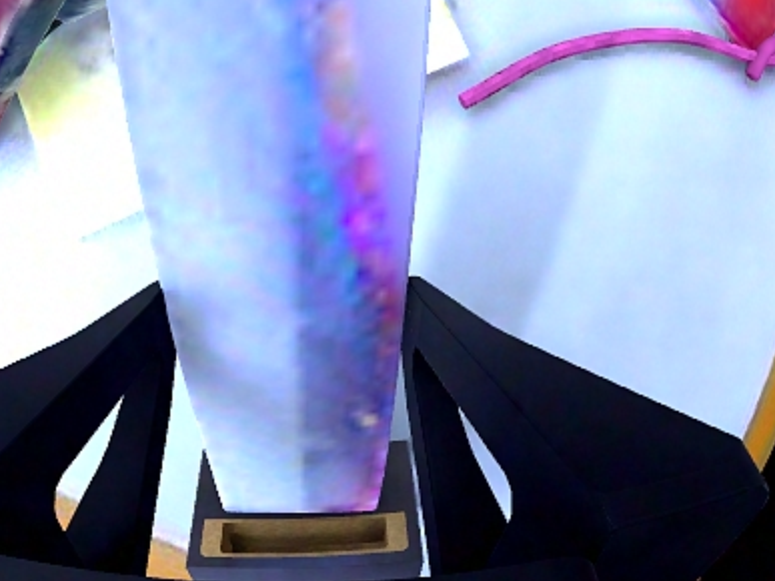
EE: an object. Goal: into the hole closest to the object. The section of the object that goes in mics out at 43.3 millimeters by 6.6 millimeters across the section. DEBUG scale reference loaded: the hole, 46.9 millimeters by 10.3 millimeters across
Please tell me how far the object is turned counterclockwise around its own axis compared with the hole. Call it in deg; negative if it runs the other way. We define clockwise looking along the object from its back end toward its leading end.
0

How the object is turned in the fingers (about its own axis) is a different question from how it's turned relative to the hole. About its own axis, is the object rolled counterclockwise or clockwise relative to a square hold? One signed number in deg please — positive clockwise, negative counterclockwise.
0

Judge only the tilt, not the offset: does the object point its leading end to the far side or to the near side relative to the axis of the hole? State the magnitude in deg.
0°

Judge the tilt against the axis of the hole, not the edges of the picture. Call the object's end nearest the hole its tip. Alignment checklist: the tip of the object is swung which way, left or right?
left

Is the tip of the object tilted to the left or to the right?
The tip is tilted to the left.

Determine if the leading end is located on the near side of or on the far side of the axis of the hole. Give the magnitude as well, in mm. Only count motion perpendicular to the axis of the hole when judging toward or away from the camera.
Far side, 6.8 mm

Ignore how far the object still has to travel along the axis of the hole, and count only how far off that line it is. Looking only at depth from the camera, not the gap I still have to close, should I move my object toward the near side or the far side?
Toward the near side.
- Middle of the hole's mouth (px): (303, 537)
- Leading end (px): (300, 504)
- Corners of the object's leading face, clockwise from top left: (225, 493), (375, 492), (377, 511), (223, 512)
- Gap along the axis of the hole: 8.3 mm
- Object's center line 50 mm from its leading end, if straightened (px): (282, 395)
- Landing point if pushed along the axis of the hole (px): (302, 517)
